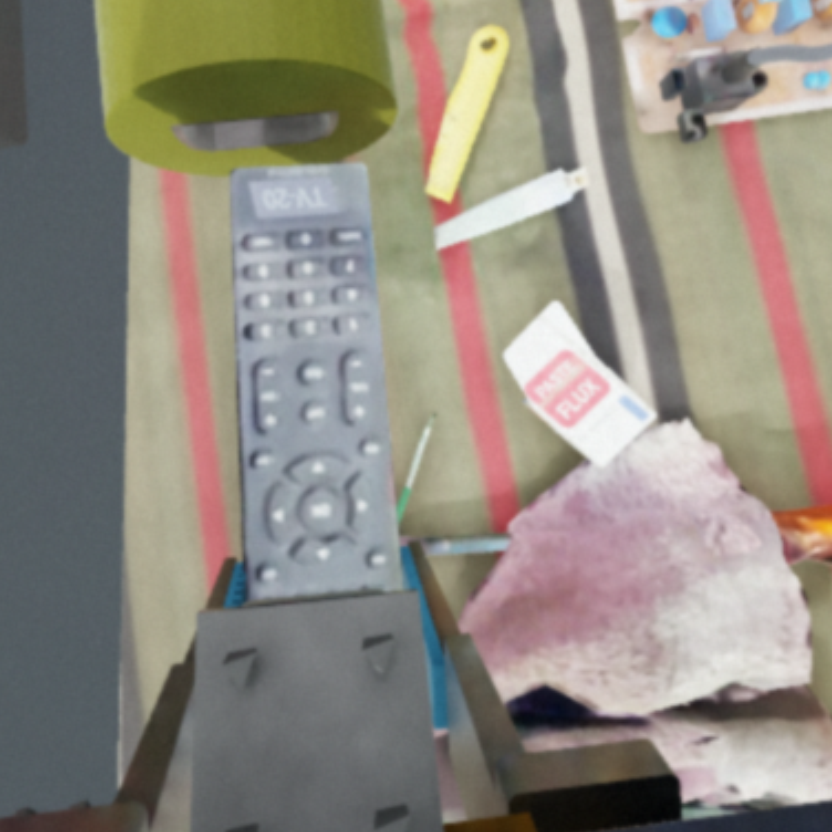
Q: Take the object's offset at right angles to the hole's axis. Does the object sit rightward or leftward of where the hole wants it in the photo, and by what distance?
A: Rightward, 12 mm
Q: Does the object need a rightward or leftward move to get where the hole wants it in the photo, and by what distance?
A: Leftward, 12 mm
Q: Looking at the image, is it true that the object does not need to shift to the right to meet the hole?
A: Yes
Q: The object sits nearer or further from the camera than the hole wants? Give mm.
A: Nearer, 7 mm.
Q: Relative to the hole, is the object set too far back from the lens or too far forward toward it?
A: Too far forward toward the lens, 7 mm.
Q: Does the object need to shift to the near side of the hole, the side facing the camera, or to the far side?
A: far
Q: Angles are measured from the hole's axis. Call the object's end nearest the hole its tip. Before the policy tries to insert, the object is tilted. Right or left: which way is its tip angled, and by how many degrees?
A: Right, 3 degrees
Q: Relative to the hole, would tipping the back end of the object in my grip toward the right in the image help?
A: Yes
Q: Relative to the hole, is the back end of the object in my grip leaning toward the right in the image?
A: No
